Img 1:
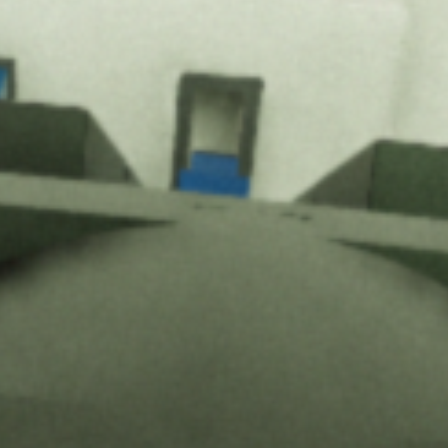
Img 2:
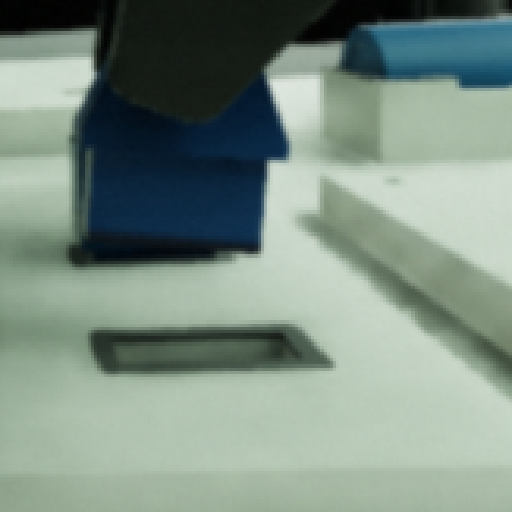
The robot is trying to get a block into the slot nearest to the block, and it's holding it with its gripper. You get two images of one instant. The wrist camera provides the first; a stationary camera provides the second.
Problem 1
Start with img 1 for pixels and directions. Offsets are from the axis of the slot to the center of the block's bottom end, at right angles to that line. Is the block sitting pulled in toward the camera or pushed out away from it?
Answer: Pushed out away from the camera, 3 mm.
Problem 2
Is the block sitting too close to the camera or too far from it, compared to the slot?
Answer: Too far
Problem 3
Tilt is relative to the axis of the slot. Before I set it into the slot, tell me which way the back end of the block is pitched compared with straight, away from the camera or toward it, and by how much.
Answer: Toward the camera by 6.4°
